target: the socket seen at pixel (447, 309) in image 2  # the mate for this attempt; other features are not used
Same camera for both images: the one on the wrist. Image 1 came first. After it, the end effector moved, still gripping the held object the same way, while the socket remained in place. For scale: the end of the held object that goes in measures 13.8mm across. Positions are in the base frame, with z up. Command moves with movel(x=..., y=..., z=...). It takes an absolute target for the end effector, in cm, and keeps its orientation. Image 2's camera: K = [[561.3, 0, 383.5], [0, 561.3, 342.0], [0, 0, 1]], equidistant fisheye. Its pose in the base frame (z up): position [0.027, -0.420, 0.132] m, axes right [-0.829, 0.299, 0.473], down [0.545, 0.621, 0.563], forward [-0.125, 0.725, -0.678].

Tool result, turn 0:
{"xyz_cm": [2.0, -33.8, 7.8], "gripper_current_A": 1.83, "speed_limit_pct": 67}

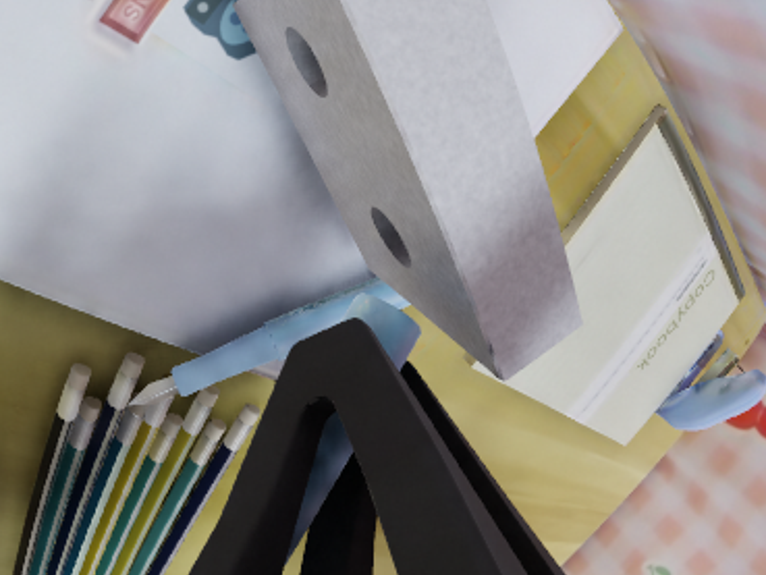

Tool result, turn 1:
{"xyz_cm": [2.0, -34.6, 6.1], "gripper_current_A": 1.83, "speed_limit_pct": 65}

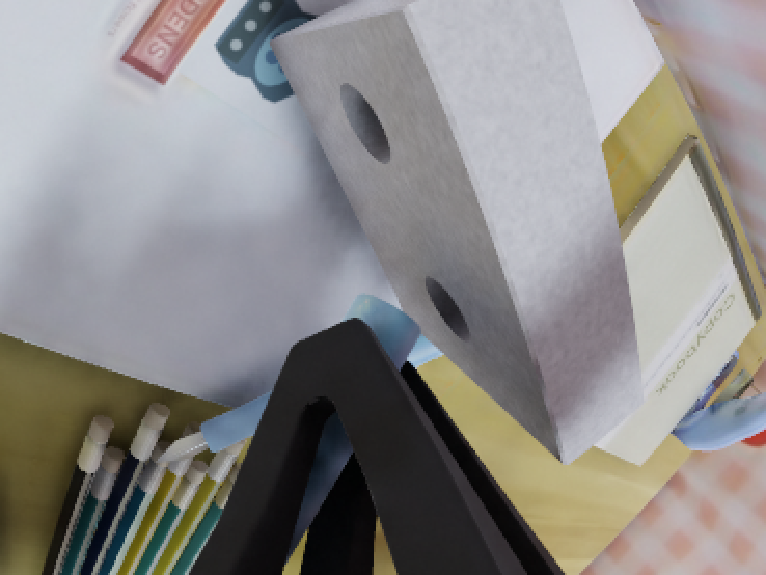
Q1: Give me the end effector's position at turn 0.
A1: [2.0, -33.8, 7.8]

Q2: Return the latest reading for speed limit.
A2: 65%

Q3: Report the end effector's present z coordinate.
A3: 6.1 cm
